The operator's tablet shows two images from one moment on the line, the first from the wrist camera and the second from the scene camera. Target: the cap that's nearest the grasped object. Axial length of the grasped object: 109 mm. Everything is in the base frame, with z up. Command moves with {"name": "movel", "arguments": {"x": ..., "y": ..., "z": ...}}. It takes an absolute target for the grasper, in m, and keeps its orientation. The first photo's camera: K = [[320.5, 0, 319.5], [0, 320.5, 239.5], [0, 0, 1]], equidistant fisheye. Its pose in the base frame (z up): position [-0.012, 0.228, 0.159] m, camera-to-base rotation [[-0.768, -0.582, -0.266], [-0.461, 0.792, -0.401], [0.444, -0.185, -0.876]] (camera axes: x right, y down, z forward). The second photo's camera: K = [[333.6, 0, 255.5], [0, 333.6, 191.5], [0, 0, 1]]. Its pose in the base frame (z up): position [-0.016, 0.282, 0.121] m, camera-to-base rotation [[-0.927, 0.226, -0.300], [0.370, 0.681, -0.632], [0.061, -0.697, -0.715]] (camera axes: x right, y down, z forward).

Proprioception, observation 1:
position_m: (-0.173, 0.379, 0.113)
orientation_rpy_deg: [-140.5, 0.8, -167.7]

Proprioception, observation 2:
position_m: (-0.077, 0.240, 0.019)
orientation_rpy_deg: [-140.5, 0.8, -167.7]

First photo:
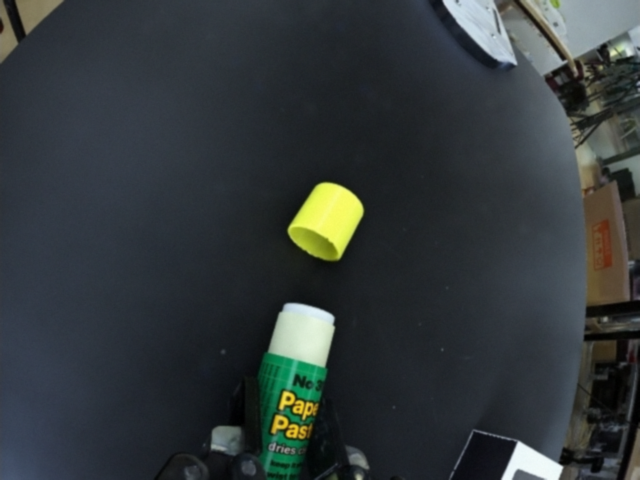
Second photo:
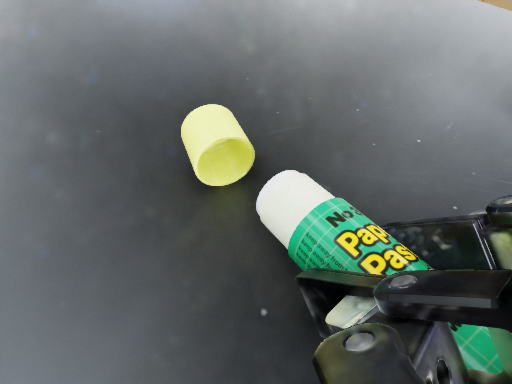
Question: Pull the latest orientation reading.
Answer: [-140.5, 0.8, -167.7]
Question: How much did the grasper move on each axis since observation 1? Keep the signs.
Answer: (0.096, -0.139, -0.094)
